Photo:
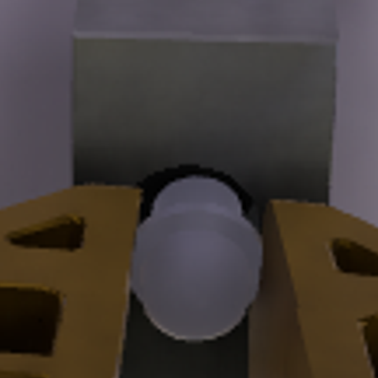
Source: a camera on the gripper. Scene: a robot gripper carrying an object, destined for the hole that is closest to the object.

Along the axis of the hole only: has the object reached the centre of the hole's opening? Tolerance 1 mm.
yes
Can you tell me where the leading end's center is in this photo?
(197, 214)
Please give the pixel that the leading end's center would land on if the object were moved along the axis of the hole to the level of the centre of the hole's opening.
(197, 210)
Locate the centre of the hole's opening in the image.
(188, 228)
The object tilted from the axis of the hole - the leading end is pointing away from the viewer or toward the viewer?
toward
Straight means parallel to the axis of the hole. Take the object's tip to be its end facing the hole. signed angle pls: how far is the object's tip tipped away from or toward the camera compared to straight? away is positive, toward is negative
-6°
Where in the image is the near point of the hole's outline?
(189, 165)
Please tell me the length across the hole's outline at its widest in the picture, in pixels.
143 px
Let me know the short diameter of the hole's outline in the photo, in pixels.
124 px
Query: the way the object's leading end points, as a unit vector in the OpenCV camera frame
[-0.01, -0.45, 0.89]
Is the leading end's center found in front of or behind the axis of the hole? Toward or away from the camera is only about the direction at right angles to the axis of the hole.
in front
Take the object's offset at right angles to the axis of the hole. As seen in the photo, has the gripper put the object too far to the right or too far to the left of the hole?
It has put it too far to the right.
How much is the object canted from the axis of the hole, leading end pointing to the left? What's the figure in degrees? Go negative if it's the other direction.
0
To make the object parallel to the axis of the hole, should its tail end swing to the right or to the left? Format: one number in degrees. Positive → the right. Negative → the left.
0
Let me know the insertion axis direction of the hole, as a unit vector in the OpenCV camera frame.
[-0.01, -0.35, 0.94]
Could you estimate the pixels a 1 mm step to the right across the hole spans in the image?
12.1
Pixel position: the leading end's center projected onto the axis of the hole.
(188, 232)
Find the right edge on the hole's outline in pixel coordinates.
(260, 229)
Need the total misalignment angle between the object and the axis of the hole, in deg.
6°
